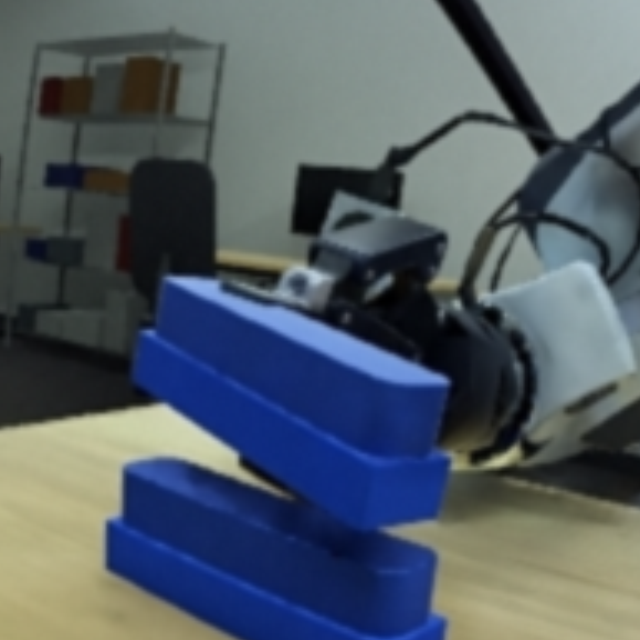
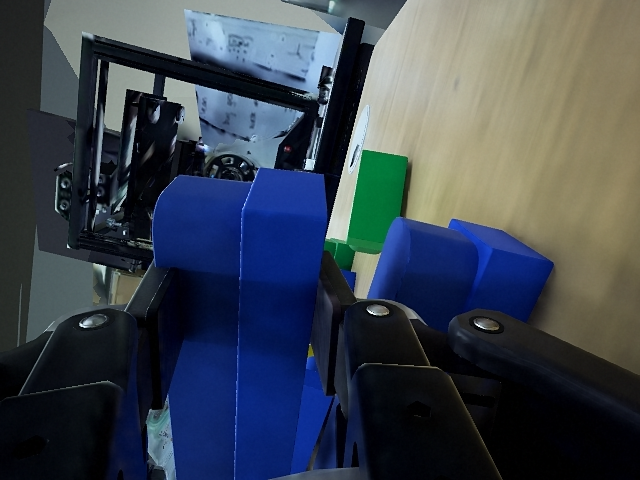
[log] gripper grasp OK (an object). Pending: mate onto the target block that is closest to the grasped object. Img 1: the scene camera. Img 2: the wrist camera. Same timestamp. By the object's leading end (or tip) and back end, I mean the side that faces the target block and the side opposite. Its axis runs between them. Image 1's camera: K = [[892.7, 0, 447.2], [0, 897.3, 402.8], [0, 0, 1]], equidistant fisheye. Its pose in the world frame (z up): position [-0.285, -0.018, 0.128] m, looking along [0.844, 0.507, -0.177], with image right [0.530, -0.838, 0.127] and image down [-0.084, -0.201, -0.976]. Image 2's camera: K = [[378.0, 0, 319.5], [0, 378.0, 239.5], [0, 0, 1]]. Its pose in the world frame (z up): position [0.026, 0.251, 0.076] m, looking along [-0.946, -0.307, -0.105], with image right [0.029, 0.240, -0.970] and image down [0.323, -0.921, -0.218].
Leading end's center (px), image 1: (264, 442)
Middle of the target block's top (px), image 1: (263, 506)
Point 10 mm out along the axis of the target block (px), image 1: (266, 476)
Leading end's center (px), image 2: (301, 368)
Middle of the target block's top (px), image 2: (350, 383)
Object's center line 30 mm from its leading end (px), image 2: (210, 362)
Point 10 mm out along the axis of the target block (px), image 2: (323, 378)
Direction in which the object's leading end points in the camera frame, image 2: [0.99, 0.10, 0.08]
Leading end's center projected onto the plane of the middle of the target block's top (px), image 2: (355, 379)
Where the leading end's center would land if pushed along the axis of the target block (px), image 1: (260, 499)

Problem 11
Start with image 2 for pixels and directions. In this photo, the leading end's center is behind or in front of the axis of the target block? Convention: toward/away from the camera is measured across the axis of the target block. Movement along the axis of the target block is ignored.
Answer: In front

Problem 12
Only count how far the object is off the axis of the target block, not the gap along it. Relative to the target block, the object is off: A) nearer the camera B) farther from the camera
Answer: A

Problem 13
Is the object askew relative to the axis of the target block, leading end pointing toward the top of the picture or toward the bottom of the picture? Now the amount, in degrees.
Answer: Up, 6°

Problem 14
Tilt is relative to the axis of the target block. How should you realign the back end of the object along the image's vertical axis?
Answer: Tilt it up

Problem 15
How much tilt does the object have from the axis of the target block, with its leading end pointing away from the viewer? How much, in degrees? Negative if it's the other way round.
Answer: -4

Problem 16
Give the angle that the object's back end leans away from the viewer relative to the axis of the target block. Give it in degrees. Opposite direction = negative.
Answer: 4

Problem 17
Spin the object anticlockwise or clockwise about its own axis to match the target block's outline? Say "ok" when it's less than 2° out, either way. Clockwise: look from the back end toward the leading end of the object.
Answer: Anticlockwise

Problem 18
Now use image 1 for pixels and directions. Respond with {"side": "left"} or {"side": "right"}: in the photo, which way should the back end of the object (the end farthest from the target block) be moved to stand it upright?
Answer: {"side": "left"}

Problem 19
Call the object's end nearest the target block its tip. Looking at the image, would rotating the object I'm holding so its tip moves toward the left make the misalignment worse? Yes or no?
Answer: Yes
